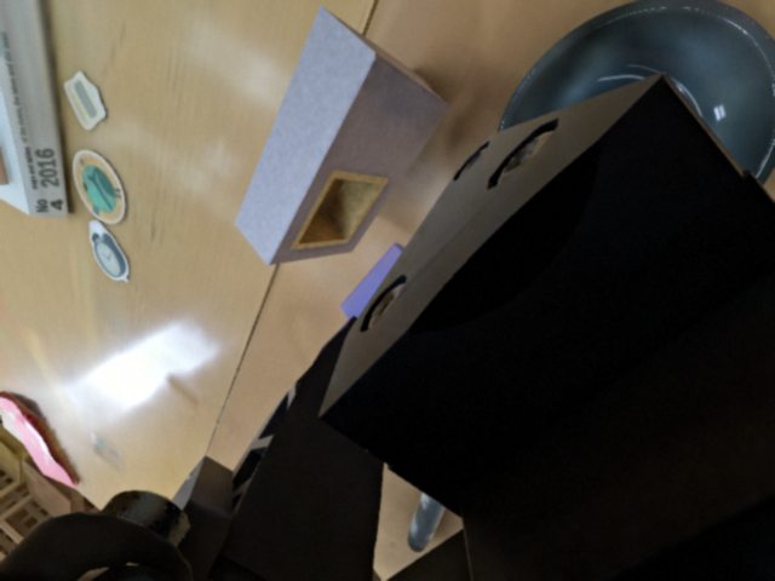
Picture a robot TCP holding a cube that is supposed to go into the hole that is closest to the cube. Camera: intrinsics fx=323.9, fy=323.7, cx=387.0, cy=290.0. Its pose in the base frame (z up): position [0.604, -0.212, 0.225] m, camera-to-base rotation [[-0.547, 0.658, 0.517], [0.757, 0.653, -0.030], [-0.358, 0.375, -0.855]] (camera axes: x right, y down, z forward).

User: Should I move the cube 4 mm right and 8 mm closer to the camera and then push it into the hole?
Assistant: Not yet. That move goes the wrong way. Tilt the cube's rear end 11° farther from the camera, pivoting on its leading end. Roll it 13° counterclockwise, as seen from its rear end. Move the cube 4 mm right and 8 mm farther from the camera. Then slide it straight in.

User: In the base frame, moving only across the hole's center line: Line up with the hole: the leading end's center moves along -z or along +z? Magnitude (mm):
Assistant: -z, 9 mm

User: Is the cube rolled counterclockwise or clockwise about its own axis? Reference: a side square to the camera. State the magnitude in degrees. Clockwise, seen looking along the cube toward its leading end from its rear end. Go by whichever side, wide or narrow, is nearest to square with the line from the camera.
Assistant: counterclockwise, 19°

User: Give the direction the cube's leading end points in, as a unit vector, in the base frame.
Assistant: [0.06, -0.91, -0.42]

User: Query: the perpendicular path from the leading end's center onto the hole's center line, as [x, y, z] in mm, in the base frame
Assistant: [0.7, 2.3, -8.9]

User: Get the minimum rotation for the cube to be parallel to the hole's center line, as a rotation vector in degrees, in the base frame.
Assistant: [-10, 1, -4]

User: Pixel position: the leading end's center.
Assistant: x=387, y=279

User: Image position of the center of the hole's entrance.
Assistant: x=341, y=213

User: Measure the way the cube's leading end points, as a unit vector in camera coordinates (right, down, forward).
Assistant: [-0.57, -0.71, 0.42]

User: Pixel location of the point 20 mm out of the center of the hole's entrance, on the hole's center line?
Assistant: x=371, y=246

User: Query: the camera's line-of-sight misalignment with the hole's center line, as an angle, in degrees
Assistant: 61°

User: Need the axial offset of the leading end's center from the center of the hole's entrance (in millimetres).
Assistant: 37 mm

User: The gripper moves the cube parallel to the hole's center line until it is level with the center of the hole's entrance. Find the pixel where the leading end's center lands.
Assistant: x=326, y=211
